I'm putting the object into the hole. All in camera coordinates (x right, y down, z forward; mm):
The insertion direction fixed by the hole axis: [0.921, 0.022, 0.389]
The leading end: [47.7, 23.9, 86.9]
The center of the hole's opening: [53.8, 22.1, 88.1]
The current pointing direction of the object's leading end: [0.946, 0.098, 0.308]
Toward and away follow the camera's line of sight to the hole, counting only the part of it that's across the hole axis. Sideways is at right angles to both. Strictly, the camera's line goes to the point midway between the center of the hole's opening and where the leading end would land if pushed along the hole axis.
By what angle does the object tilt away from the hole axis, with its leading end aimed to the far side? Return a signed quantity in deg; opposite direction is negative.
-3
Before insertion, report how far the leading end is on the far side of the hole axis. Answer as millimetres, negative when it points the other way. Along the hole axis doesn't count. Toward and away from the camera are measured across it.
1.9
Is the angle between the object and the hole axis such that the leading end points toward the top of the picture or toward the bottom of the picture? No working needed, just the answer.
down
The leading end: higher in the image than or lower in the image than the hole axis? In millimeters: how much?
1.3 mm lower
